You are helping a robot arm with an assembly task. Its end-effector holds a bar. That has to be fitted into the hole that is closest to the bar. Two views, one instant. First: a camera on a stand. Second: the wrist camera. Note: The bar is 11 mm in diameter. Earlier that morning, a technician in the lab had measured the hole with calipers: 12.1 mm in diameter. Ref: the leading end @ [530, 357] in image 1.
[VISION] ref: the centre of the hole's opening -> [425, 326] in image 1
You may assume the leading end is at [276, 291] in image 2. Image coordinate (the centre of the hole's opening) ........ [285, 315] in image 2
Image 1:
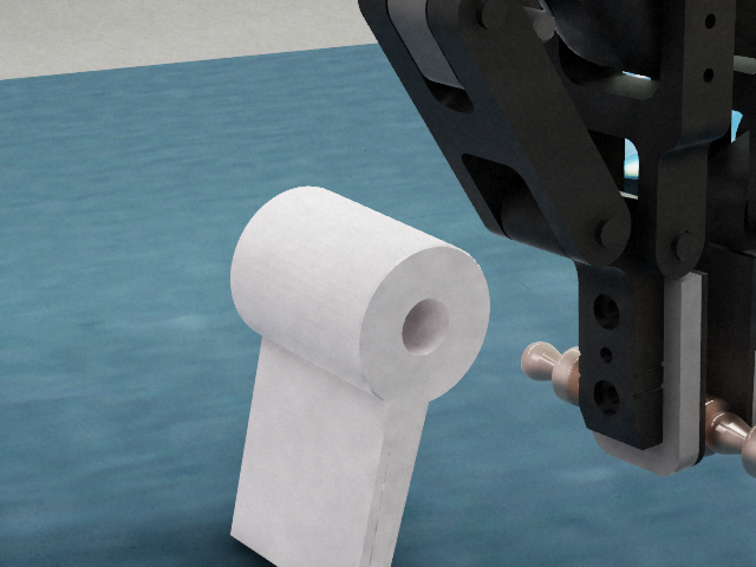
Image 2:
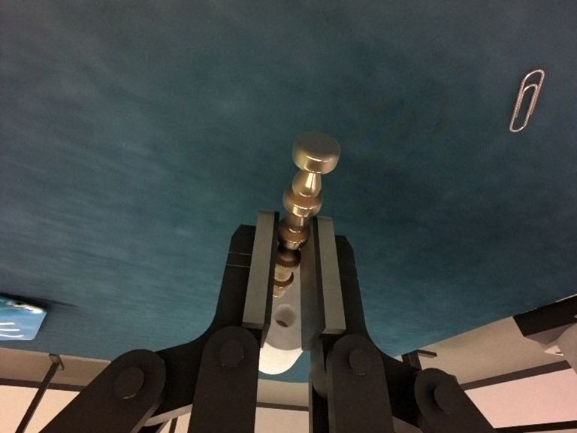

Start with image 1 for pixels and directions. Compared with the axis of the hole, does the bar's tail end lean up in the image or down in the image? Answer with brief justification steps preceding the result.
Leading end at [530, 357]
50 mm back along its center line: [721, 431]
If it were straight, that would be at [714, 446]
The difference has a component of 15.9 px up in the image
At about 5.59 px/mm, that's 15.9 / 5.59 = 2.8 mm
Its tail end leans asin(2.8 / 50) = 3° that way, so its leading end points down in the image
Answer: Up

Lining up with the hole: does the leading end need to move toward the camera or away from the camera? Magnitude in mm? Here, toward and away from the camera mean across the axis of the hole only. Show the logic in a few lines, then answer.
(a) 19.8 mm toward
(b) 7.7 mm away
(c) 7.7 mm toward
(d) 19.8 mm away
Image 1: leading end at [530, 357], hole at [425, 326]
Image 2: leading end at [276, 291], hole at [285, 315]
Let g be the gap along the axis, d the offset away from image 1's camera, and s the offset downward in image 1
s ≈ -3.6 mm
In image 1 it looks 21.0 mm out along the axis: 0.7 g + 0.72 d = 21.0
In image 2 it looks -8.2 mm across the axis (right is positive): -0.98 d + 0.18 s = -8.2
Solving: g = 22.1 mm, d = 7.7 mm
Answer: c

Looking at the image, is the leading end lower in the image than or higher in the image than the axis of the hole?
Higher
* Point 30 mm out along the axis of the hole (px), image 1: [524, 375]
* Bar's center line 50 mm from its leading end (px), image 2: [295, 223]
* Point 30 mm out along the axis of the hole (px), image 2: [297, 287]
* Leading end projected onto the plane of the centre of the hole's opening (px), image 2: [269, 311]
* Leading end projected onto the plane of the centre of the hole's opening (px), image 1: [458, 322]

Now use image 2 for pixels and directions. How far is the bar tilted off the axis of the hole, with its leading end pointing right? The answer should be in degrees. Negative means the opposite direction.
1
